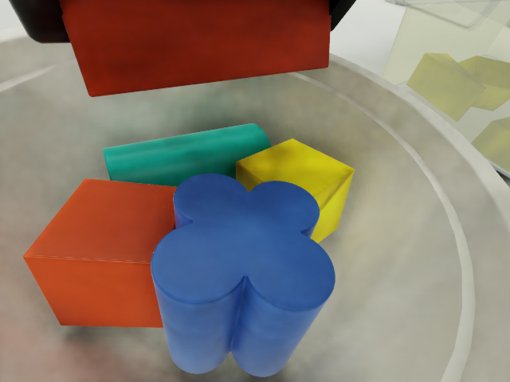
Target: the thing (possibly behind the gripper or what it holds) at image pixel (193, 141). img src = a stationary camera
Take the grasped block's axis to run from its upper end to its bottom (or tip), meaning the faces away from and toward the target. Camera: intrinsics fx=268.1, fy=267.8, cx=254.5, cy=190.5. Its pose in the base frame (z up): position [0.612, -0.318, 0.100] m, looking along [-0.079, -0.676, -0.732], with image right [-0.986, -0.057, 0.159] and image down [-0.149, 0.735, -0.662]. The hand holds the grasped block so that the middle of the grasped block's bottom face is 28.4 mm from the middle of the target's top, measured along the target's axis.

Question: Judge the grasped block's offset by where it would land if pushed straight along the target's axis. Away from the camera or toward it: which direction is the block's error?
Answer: Toward the camera.

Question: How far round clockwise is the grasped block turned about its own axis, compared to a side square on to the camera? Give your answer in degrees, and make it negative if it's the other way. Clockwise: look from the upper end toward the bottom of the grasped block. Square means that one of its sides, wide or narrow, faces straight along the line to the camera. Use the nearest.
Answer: -20

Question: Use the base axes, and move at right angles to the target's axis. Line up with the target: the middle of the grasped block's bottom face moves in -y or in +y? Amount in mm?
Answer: -y, 7 mm

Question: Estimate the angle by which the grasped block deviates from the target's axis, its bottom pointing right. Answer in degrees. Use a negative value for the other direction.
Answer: 10

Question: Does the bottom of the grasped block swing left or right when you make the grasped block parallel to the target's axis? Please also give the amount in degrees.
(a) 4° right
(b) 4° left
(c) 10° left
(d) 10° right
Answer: c

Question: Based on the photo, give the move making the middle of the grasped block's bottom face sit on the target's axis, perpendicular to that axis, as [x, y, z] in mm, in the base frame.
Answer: [6.3, -6.5, 0.0]

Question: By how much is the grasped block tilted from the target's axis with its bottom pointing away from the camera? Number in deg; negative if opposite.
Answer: -22

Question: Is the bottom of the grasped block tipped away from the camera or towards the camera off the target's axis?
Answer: towards

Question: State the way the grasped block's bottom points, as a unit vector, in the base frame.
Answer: [-0.24, 0.34, -0.91]

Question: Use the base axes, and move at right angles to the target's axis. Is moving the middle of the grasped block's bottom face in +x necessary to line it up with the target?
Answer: yes
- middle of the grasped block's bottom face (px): [210, 77]
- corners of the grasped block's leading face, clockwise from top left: [89, 88], [272, 67], [329, 67], [89, 98]
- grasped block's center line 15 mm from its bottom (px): [201, 13]
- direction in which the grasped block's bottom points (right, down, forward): [0.07, 0.89, 0.46]
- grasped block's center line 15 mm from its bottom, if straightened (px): [213, 15]
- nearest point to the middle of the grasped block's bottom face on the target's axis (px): [192, 63]
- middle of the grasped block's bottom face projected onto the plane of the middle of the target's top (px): [207, 155]
